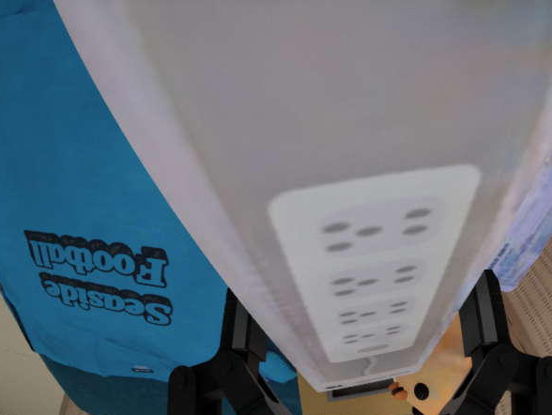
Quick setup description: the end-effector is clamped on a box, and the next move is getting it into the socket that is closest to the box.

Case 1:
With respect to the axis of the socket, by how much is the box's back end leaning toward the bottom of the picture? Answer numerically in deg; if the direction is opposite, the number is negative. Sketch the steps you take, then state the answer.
Leading end at [360, 344]
50 mm back along its center line: [359, 322]
If it were straight, that would be at [360, 331]
The difference has a component of 9.7 px toward the top of the picture
At about 1.52 px/mm, that's 9.7 / 1.52 = 6.4 mm
Its back end leans asin(6.4 / 50) = 7° that way, so its leading end points toward the bottom of the picture
=> -7
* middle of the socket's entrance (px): [359, 367]
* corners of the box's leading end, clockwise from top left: [305, 316], [399, 298], [418, 372], [317, 393]
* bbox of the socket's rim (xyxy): [324, 337, 395, 397]
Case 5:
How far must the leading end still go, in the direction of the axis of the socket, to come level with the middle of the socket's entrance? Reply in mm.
Can't tell exactly from nearly end-on: roughly 160 to 204 mm. A look from the side would settle it.
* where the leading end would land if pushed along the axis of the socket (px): [360, 365]
